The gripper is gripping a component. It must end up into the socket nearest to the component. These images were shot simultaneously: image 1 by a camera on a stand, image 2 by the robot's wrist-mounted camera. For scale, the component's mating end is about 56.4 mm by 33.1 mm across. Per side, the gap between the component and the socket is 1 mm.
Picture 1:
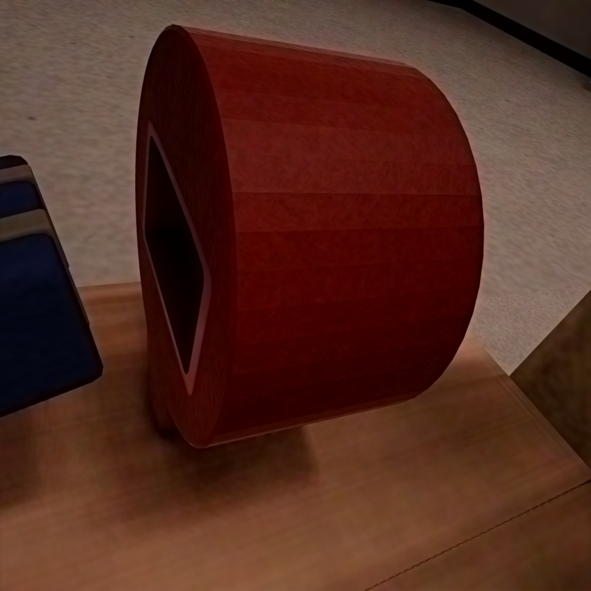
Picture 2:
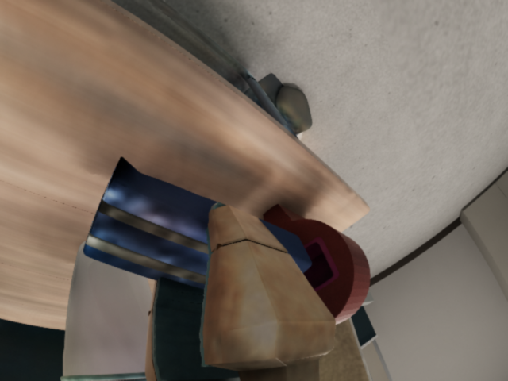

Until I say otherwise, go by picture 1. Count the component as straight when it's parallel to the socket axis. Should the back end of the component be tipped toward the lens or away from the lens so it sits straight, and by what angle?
Toward the lens, 2°
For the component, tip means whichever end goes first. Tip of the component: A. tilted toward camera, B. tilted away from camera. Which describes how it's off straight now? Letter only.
A
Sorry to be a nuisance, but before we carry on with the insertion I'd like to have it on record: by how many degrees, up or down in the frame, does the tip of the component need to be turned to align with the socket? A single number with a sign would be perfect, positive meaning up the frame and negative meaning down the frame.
-15°
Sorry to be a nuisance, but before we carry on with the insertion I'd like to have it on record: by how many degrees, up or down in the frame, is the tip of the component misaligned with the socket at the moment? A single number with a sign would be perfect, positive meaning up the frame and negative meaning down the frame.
+15°
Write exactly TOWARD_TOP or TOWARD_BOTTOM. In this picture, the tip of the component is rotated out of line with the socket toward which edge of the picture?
TOWARD_TOP
